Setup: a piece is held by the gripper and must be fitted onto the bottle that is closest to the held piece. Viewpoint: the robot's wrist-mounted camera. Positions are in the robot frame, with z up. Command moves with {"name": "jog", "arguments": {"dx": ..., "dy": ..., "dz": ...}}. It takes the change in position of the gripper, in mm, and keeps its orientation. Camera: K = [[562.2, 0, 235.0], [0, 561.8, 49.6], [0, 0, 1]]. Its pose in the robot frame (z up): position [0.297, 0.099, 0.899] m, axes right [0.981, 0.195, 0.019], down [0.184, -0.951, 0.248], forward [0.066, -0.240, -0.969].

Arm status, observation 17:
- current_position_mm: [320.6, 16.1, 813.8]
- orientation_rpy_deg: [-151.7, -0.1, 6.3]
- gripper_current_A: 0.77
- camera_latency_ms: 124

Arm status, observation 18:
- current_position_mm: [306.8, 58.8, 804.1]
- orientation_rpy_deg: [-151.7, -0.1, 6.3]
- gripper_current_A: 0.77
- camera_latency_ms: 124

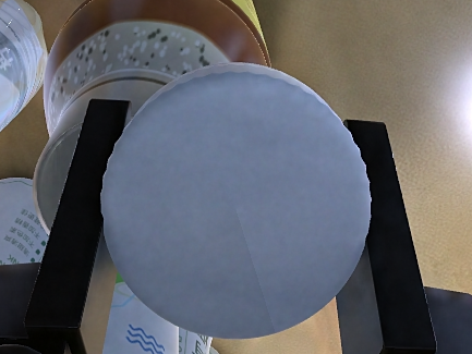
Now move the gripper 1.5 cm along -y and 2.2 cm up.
{"name": "jog", "arguments": {"dx": 0.0, "dy": -15.0, "dz": 22.0}}
